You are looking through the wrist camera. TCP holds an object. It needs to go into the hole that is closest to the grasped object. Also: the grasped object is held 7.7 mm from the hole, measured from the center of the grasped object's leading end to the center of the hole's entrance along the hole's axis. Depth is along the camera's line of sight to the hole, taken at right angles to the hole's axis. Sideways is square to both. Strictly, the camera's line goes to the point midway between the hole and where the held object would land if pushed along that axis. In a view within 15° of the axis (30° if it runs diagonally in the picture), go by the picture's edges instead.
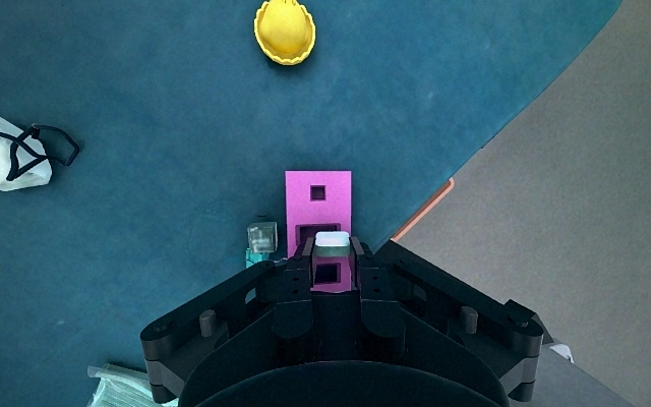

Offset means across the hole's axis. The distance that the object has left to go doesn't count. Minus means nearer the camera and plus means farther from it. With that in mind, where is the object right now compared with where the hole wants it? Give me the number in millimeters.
+5 mm
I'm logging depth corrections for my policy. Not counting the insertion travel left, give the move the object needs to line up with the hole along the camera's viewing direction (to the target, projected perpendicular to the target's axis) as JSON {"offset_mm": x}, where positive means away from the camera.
{"offset_mm": -5}
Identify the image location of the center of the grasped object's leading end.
(332, 236)
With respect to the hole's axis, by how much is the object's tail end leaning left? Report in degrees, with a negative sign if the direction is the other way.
15
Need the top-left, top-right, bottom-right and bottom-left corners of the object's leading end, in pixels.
(316, 231), (347, 231), (347, 241), (317, 241)
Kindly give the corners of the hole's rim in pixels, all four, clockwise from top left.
(299, 226), (337, 225), (337, 242), (299, 244)
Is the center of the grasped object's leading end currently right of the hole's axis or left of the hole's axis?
Right
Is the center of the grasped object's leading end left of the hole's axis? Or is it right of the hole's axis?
Right
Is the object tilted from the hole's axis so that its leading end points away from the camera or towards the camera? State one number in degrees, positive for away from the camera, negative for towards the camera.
-8
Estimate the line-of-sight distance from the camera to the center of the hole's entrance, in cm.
17.3 cm
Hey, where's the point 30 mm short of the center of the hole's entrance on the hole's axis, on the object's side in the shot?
(323, 244)
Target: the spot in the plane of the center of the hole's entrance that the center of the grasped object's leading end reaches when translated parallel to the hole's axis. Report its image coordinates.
(330, 234)
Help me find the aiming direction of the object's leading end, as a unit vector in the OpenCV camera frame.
[0.03, -0.33, 0.94]
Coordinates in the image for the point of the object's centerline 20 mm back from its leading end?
(332, 249)
